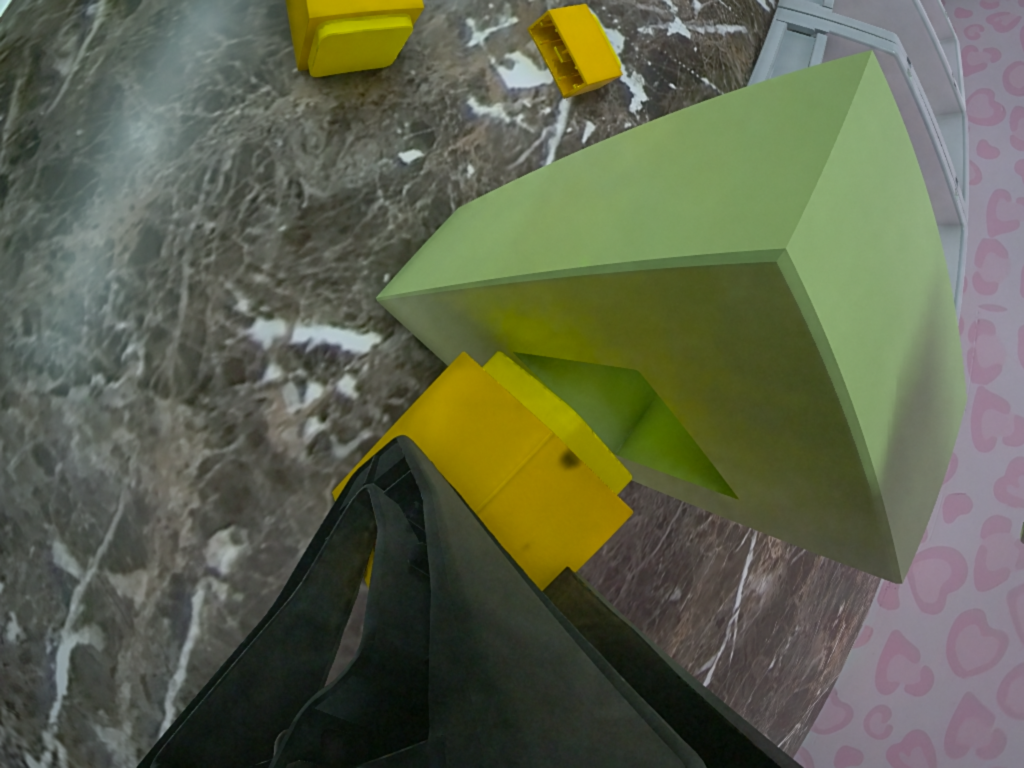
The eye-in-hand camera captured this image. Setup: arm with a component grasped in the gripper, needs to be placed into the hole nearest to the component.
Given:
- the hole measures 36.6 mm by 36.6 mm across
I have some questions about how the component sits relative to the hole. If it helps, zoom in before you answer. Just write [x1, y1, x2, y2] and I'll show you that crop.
[390, 100, 890, 600]
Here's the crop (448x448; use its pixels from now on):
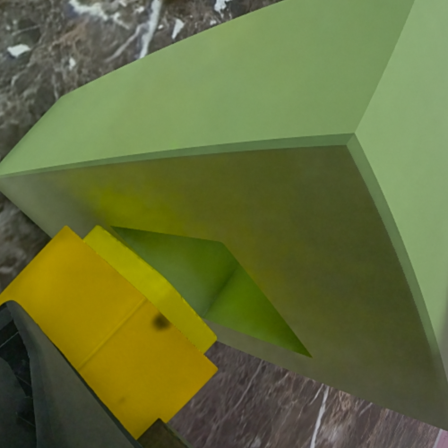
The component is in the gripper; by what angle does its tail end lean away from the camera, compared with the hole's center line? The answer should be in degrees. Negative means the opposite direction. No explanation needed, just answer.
9
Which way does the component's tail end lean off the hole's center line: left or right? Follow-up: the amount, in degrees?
left, 8 degrees
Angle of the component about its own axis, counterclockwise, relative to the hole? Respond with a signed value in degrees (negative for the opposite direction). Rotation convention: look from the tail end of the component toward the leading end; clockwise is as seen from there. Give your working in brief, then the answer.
Across its leading end, its midline runs from [125, 254] to [197, 313]
Matched to the hole, that would run from [133, 262] to [189, 304]
So it's rolled about 14° clockwise
=> -14
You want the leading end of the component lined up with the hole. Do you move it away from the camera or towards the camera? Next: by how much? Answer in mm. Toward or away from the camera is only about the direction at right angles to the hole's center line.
towards, 2.1 mm
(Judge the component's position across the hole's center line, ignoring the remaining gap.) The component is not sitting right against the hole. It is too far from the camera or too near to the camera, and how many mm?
Too far from the camera, by 2.1 mm.
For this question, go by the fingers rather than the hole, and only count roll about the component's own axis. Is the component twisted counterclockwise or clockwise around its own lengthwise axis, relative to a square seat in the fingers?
clockwise
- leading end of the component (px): [157, 281]
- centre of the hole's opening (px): [209, 289]
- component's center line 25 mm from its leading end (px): [75, 367]
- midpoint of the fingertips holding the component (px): [54, 368]
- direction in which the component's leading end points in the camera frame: [0.69, -0.72, 0.04]
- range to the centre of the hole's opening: 9.4 cm
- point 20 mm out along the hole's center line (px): [152, 370]
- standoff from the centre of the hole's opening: 4.3 mm
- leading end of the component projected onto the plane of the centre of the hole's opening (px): [169, 265]
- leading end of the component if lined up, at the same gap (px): [197, 306]
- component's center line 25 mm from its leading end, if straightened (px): [85, 378]
